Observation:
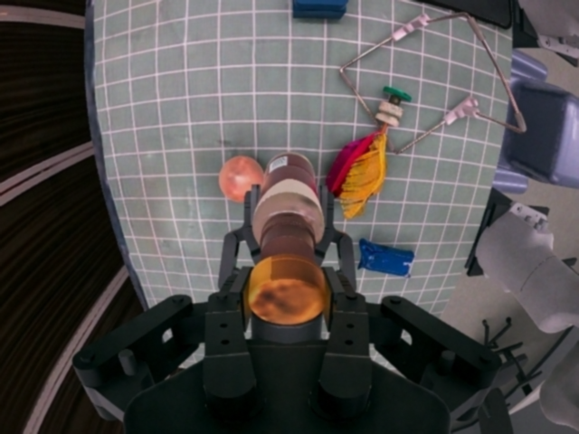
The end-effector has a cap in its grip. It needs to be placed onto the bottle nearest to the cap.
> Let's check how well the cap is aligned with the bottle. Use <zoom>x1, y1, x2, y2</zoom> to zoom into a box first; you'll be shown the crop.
<zoom>210, 200, 350, 340</zoom>
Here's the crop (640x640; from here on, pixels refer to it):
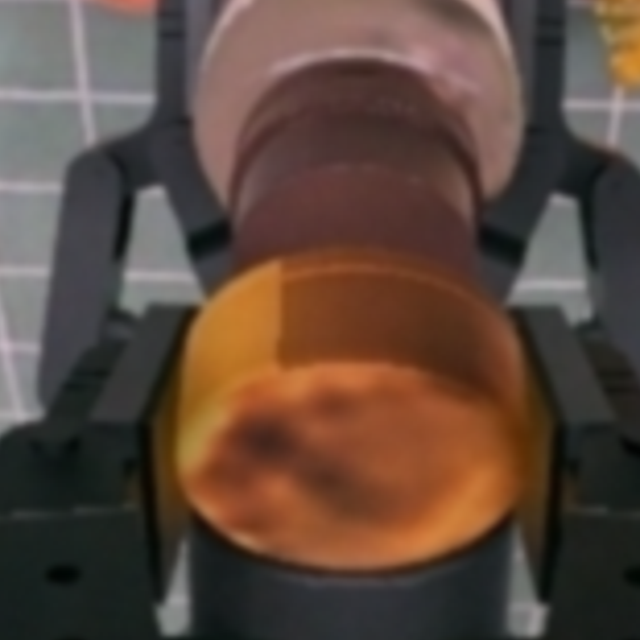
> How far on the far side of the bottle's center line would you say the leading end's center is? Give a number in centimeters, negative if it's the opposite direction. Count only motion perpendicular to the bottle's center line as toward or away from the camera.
-0.57
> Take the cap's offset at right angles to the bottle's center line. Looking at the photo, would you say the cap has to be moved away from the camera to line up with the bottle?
Yes
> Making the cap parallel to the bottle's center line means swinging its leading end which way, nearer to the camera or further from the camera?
Further
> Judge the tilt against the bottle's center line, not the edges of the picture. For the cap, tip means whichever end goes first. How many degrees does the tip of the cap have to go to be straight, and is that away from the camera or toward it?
7°, away from the camera
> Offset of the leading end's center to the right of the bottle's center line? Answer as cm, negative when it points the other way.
0.00
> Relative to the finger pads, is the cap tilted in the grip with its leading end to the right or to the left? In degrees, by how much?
0°
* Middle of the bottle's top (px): (353, 269)
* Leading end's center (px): (353, 369)
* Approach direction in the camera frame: [0.00, -0.46, 0.89]
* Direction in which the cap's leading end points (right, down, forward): [-0.01, -0.56, 0.83]
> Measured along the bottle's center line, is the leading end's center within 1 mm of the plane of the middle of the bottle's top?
No
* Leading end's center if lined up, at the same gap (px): (352, 404)
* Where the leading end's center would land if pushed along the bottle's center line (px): (354, 236)
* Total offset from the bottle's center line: 0.57 cm
